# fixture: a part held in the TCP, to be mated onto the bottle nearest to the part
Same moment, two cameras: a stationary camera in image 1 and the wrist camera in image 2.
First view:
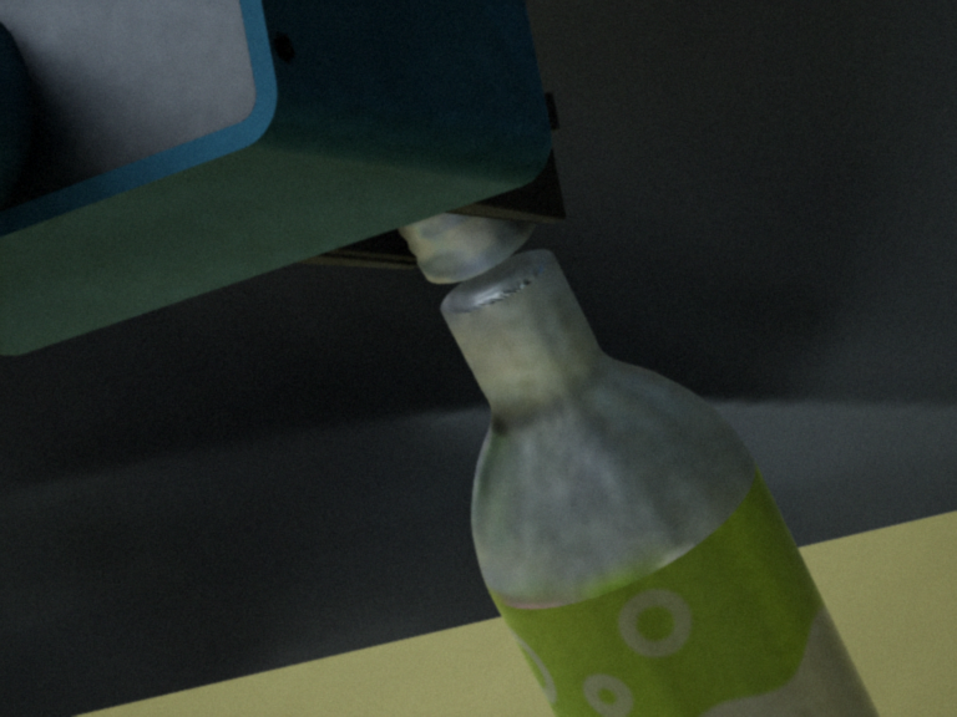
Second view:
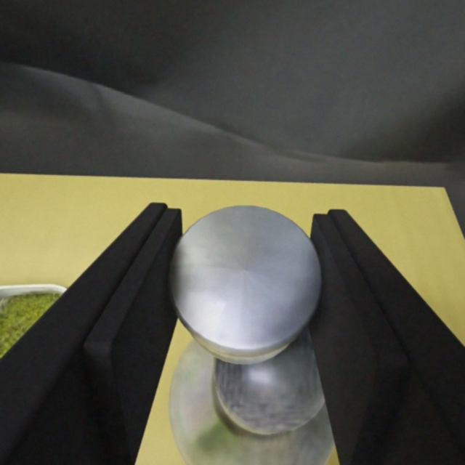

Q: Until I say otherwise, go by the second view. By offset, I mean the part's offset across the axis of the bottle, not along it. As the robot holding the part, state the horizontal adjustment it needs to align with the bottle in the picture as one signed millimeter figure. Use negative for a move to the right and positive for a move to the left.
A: -10.4 mm

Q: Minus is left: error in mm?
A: -10.4 mm

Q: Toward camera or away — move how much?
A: 11.2 mm toward the camera.

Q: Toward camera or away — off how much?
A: 11.2 mm away from the camera.

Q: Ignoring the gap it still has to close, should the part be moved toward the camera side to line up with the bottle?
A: Yes

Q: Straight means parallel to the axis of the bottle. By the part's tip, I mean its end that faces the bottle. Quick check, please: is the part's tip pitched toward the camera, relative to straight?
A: No

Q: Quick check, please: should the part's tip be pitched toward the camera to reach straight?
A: Yes
